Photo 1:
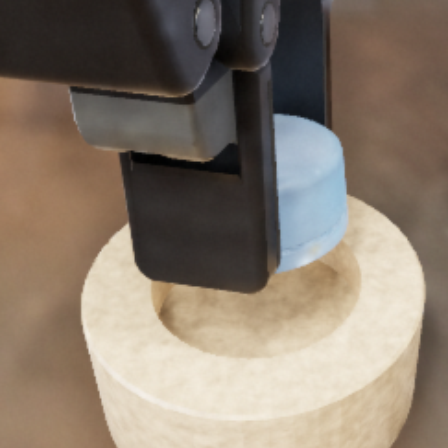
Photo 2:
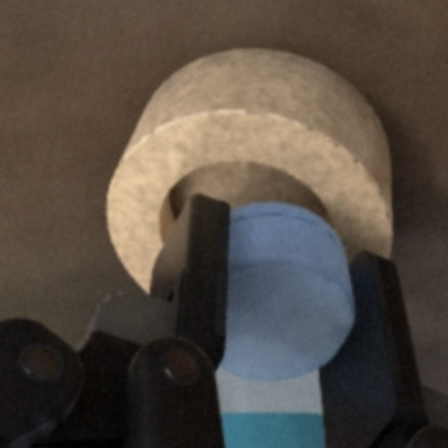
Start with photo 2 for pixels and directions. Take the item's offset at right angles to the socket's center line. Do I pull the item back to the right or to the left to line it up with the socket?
left
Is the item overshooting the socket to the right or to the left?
right
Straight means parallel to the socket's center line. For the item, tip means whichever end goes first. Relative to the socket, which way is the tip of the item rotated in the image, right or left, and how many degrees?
Left, 9 degrees
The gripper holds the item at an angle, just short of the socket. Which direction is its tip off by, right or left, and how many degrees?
Left, 9 degrees
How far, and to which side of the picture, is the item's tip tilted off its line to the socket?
9° to the left
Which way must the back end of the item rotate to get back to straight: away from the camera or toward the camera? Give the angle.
Away from the camera, 4°
